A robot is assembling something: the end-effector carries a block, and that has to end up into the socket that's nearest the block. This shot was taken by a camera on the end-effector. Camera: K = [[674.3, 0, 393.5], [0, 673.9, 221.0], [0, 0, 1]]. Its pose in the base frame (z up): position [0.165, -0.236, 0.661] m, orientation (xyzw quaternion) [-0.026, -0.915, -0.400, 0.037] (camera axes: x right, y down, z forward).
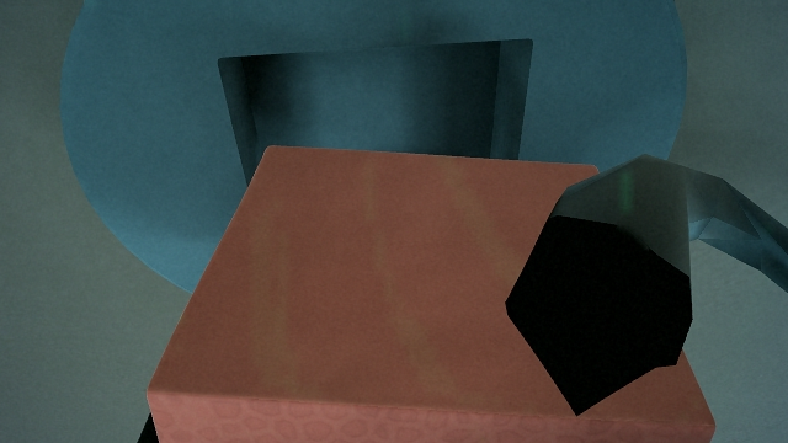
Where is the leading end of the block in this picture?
[425, 284]
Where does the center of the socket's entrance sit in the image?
[383, 166]
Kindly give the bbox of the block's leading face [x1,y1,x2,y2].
[265, 143, 603, 397]
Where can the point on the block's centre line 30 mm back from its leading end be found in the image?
[421, 395]
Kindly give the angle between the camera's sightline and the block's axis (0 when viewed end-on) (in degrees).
38°
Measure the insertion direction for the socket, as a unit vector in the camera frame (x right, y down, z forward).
[-0.09, -0.73, 0.68]
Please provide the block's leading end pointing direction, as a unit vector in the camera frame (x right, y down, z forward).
[0.06, -0.54, 0.84]
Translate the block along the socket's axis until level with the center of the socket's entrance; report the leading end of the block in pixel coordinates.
[410, 188]
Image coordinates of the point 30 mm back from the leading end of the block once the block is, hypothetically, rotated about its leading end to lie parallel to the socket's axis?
[445, 421]
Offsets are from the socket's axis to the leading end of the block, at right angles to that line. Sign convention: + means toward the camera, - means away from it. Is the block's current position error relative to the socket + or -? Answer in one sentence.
The error is -.
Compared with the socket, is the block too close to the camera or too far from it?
Too far
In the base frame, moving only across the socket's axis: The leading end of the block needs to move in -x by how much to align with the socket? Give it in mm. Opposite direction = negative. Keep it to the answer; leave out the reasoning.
-6.0
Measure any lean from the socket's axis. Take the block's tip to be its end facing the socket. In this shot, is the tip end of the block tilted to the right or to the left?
It's tilted to the right.
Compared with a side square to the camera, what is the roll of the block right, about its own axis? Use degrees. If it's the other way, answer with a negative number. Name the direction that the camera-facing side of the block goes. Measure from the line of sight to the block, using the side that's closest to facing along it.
1
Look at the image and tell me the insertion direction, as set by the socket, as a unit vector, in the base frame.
[0.00, 0.00, -1.00]
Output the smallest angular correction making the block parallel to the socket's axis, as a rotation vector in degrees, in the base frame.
[-15, -8, 0]
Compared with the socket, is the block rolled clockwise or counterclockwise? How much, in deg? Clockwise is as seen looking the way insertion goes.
Clockwise, 3°
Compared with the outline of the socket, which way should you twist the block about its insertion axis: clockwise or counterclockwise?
Twist it counterclockwise.
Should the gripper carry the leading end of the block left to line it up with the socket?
Yes
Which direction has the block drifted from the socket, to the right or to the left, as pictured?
It has drifted to the right.
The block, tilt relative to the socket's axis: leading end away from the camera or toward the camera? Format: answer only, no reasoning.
Away
